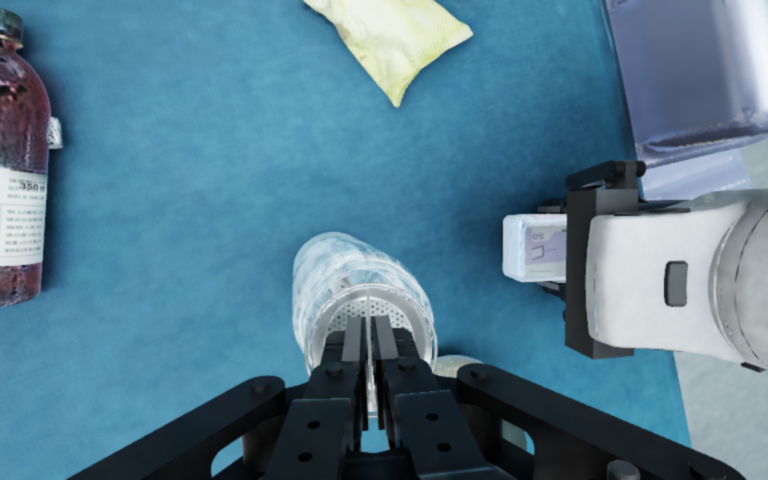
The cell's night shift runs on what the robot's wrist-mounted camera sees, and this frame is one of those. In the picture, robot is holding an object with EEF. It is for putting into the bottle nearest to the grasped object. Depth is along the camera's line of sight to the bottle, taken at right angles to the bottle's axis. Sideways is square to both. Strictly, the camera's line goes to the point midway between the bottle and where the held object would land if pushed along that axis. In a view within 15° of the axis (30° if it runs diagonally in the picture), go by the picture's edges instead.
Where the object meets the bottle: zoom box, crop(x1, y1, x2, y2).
crop(210, 210, 470, 470)
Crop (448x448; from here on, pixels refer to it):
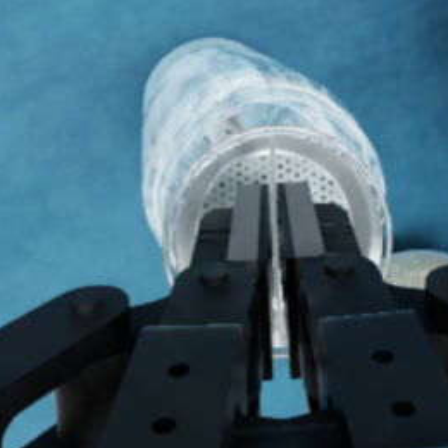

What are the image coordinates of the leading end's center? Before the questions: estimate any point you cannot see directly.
(274, 230)

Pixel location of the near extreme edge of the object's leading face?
(228, 150)

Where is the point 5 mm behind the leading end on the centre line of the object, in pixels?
(276, 233)

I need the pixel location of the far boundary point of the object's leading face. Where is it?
(321, 309)

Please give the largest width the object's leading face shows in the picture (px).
188 px

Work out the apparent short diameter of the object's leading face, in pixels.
182 px

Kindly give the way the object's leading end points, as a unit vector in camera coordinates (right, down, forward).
[-0.10, 0.07, 0.99]

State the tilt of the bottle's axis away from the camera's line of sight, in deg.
19 deg

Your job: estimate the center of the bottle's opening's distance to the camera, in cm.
19.7 cm

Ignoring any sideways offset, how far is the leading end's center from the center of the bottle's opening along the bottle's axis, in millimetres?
12.8 mm

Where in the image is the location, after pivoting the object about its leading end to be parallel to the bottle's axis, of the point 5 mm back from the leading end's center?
(278, 236)

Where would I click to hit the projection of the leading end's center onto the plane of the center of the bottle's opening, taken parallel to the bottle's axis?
(266, 214)

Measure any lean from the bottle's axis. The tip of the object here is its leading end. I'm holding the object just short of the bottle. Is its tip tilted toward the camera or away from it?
Away from the camera.

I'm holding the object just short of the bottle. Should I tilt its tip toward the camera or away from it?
Toward the camera.

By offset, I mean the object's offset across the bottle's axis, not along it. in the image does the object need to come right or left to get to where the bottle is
right

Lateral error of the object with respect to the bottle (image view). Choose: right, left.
Left

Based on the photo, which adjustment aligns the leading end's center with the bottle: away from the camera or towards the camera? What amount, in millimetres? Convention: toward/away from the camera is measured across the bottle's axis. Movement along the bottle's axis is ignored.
Towards, 0.2 mm

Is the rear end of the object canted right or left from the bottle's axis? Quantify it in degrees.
Left, 1 deg

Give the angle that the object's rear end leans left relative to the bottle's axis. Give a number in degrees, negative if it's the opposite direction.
1
